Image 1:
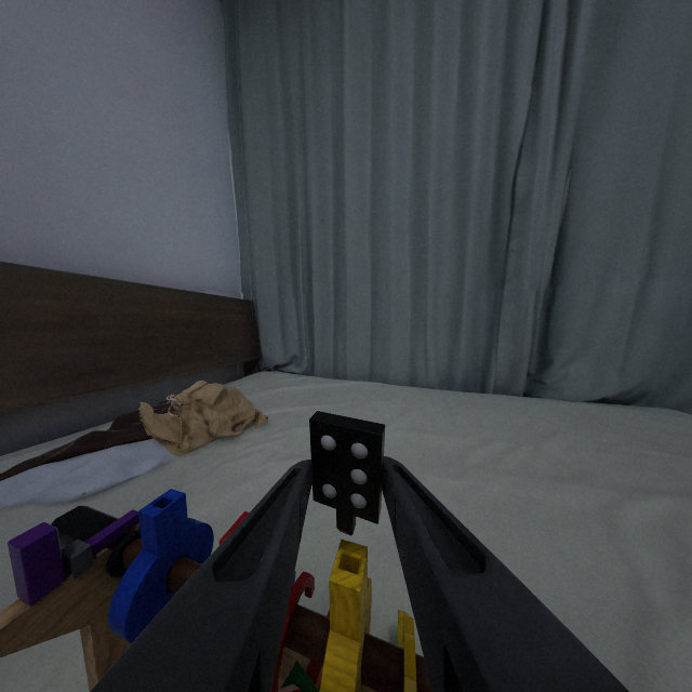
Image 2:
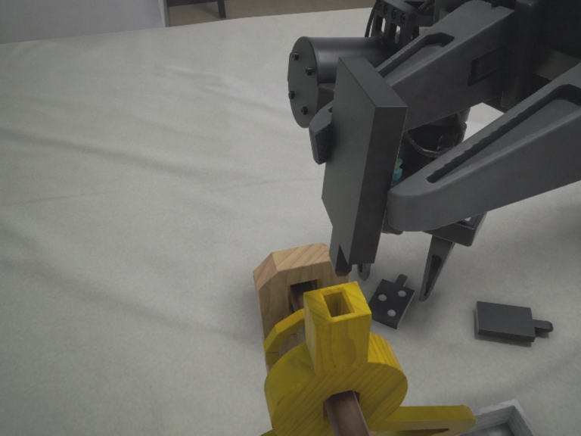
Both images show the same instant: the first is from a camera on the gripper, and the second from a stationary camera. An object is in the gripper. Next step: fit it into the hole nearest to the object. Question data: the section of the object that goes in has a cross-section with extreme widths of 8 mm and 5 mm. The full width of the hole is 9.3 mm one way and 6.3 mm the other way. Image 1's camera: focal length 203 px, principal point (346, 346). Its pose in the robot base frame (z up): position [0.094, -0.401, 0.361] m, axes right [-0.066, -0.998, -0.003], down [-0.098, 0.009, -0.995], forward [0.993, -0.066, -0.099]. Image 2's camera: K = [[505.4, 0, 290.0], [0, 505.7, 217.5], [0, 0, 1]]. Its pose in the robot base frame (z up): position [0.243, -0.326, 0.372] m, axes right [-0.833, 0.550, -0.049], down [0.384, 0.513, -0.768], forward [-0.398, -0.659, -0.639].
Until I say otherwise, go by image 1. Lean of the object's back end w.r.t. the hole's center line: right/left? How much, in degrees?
0°
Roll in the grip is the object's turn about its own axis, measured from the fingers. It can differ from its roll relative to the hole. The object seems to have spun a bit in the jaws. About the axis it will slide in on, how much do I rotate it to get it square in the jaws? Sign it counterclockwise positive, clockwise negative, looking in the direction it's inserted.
21°
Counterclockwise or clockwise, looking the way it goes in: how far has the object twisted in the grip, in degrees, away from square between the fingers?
clockwise, 21 degrees
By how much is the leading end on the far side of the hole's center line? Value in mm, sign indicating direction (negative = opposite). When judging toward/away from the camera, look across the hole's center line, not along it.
+0.4
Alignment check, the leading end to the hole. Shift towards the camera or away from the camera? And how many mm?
Towards, 0.4 mm
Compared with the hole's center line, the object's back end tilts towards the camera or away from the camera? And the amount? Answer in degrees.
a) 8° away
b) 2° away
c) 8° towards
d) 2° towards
c
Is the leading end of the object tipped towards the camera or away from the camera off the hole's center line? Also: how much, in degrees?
Away, 8°
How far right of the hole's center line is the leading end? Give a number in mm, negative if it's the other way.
-1.5
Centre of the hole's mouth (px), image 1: (349, 561)
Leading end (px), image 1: (346, 530)
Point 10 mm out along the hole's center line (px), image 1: (349, 542)
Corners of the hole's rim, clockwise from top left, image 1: (341, 550), (361, 556), (358, 574), (337, 566)
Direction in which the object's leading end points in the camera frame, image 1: [0.00, 0.97, 0.23]
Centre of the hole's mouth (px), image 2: (336, 302)
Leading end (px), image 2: (338, 269)
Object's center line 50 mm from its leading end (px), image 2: (365, 108)
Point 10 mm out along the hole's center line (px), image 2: (337, 280)
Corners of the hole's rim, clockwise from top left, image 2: (321, 292), (342, 288), (352, 311), (330, 316)
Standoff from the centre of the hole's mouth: 15.8 mm
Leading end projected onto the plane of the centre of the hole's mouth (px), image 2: (338, 305)
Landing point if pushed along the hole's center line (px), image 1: (346, 560)
